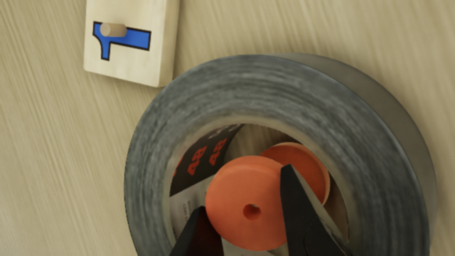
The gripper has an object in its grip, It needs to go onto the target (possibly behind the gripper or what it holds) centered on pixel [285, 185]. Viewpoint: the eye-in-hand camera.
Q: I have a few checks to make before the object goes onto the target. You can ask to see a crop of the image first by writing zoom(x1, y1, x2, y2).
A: zoom(170, 66, 360, 256)
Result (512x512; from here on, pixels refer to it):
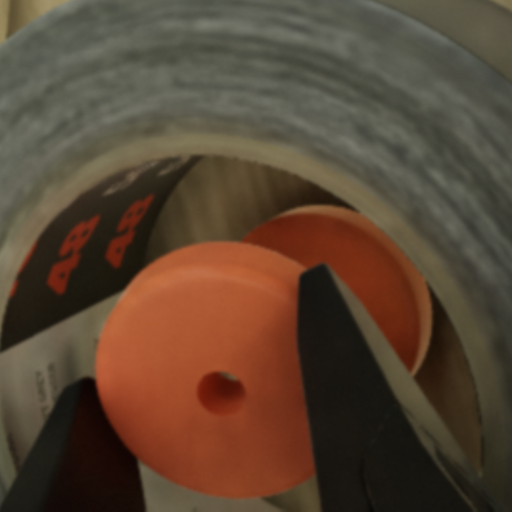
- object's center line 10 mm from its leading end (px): (219, 389)

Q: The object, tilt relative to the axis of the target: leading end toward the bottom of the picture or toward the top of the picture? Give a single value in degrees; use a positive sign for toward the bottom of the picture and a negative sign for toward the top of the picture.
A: -9
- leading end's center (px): (233, 354)
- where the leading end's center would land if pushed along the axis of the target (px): (312, 297)
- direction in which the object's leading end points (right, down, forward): [0.25, -0.33, 0.91]

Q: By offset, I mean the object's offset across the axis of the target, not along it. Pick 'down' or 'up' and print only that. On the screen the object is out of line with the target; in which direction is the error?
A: up

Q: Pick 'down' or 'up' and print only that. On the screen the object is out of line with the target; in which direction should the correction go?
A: down

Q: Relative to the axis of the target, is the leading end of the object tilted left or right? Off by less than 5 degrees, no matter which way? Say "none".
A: left
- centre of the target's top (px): (311, 321)
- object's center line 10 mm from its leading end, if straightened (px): (203, 376)
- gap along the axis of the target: 32.5 mm
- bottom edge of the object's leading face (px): (235, 463)
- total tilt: 16 degrees
